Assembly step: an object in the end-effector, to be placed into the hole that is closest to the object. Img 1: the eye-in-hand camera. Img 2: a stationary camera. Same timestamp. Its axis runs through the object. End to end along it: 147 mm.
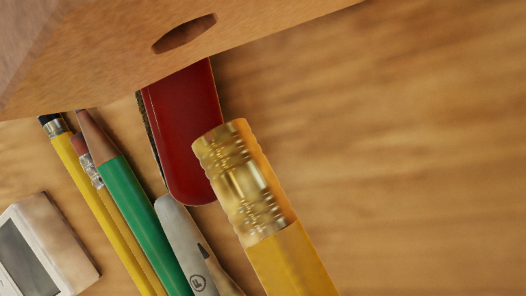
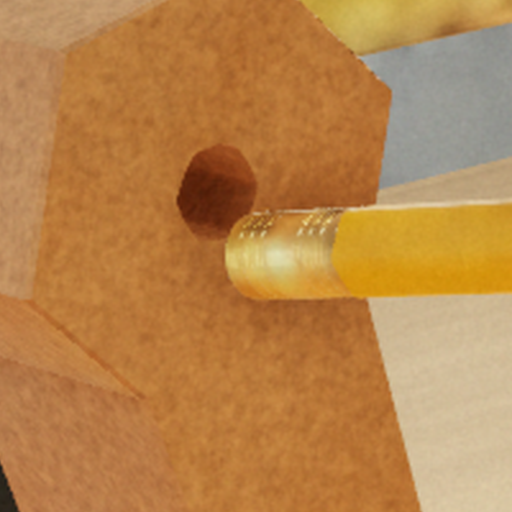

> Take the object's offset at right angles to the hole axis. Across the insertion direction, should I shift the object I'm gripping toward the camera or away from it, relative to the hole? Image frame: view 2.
I should shift it away from the camera.
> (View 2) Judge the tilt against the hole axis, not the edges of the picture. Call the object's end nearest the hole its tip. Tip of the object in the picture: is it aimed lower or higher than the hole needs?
lower
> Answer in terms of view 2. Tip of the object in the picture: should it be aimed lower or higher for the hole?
higher
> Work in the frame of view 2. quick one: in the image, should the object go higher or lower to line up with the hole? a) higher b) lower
a
